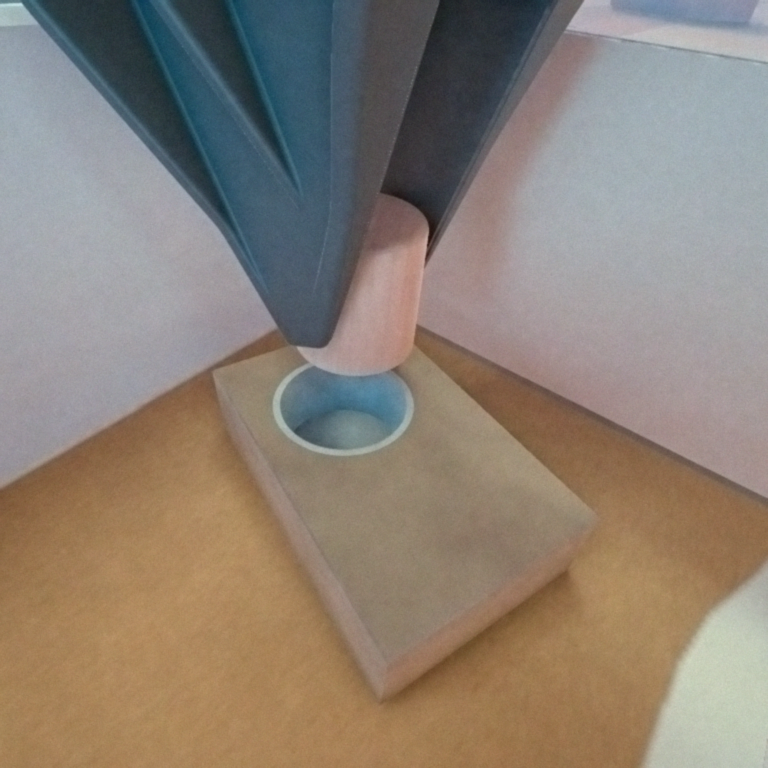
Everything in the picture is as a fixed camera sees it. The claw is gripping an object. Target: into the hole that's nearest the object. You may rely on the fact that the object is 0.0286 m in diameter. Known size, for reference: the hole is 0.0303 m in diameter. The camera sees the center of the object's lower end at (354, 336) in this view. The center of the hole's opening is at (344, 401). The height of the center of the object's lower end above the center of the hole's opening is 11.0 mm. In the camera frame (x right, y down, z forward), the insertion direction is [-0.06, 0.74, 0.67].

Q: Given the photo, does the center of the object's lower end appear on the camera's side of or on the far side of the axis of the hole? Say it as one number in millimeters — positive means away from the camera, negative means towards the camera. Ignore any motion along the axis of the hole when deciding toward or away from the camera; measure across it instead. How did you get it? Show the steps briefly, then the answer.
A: Leading end at (354, 336), hole at (344, 401)
Gap along the axis ≈ 11.0 mm
Pushed straight in, it lands at (353, 370)
Its miss has a component of 30.7 px away from the camera
Scale that way ≈ 2.72 px/mm
Offset = 30.7 / 2.72 = 11.3 mm
Answer: +11.3
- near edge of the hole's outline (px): (342, 449)
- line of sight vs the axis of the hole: 46°
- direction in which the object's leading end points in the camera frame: [-0.07, 0.73, 0.68]
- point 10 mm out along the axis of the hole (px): (344, 369)
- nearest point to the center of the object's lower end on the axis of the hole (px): (344, 366)
